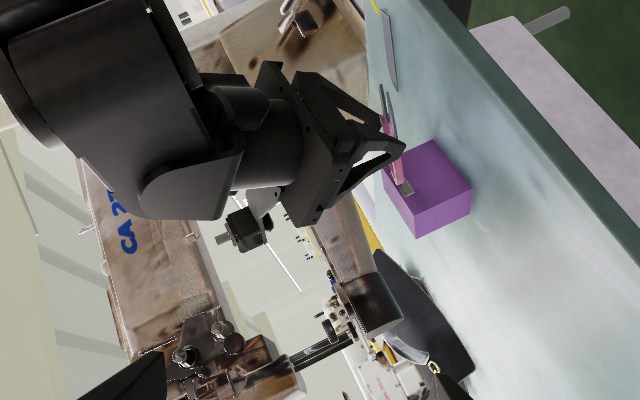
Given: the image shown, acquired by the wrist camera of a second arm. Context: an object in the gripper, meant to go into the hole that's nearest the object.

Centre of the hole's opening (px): [402, 182]
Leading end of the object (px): [397, 177]
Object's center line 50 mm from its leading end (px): [391, 140]
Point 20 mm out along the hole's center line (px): [400, 169]
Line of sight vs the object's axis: 37°
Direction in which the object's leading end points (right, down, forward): [0.23, 0.56, 0.80]
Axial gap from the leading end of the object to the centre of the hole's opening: 10.4 mm
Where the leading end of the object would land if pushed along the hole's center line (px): [398, 184]
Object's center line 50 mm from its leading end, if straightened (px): [392, 140]
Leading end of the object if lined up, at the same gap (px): [401, 175]
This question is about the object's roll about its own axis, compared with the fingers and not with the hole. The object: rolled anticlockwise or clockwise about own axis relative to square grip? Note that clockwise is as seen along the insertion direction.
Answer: Clockwise
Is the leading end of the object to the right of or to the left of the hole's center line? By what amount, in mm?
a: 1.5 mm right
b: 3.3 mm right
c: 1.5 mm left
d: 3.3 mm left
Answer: d
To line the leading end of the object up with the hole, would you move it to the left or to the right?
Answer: Right
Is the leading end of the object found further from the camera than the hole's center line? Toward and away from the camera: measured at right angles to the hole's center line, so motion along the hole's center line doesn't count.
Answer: No
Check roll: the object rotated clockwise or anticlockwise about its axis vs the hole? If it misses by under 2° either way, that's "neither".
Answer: Clockwise
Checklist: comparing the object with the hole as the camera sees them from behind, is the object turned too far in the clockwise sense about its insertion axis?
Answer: Yes
